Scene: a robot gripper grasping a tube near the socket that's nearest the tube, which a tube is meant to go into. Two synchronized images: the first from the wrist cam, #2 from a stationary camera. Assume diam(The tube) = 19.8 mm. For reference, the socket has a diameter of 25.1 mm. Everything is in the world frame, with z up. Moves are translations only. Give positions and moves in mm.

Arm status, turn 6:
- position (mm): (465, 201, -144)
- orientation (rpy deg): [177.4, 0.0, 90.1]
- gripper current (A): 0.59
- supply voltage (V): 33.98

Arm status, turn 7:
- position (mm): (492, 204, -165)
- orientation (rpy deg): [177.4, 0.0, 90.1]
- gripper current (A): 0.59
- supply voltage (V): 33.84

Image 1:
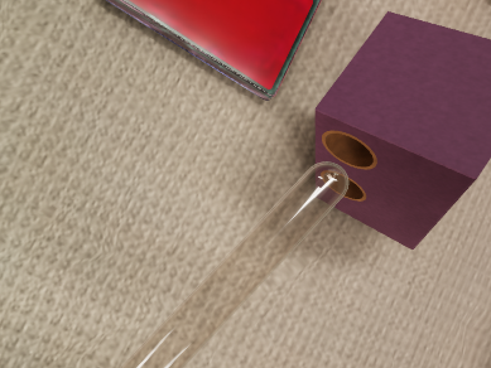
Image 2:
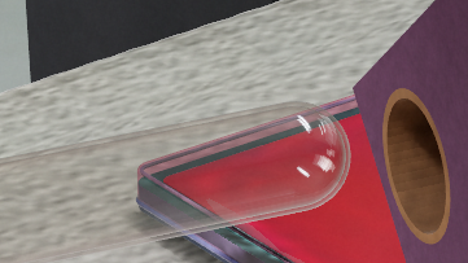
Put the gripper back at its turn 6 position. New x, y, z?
(465, 201, -144)
